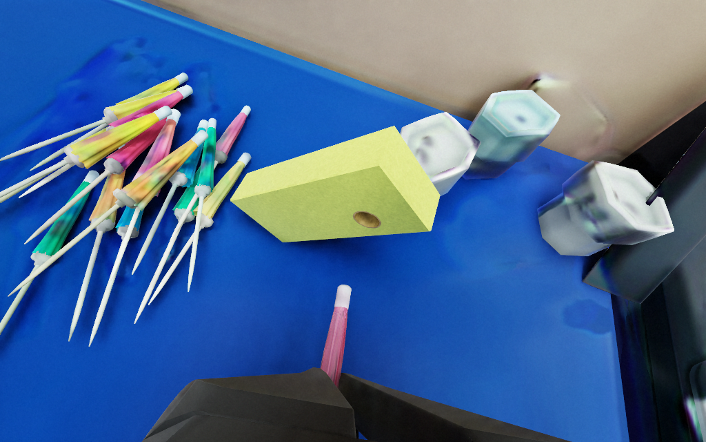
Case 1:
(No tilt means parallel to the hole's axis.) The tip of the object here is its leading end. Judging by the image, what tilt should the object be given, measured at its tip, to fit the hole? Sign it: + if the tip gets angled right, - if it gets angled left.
10°
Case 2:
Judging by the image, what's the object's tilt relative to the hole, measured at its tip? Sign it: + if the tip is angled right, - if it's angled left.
-10°
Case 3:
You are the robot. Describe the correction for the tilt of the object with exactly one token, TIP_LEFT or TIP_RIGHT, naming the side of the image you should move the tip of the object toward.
TIP_RIGHT
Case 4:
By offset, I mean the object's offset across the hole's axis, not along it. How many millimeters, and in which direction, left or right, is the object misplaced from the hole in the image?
1.0 mm, right
